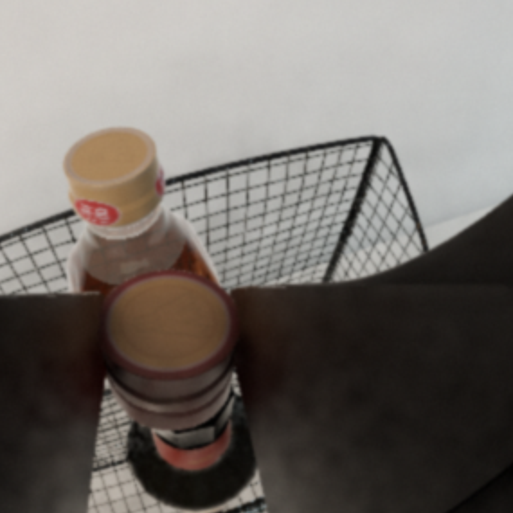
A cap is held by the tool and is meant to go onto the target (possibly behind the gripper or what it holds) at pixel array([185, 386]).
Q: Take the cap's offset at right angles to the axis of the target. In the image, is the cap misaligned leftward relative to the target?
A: Yes
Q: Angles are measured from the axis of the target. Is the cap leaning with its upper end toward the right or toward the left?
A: Its upper end is leaning toward the right.
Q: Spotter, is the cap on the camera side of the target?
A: No
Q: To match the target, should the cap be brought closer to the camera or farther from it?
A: Closer
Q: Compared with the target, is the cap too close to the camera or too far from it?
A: Too far
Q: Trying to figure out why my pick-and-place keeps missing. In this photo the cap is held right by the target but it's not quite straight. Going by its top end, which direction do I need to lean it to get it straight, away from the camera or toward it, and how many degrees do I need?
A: Toward the camera, 11°
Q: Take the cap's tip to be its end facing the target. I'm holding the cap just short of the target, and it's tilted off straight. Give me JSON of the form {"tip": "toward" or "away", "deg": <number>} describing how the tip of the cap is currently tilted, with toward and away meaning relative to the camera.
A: {"tip": "toward", "deg": 11}
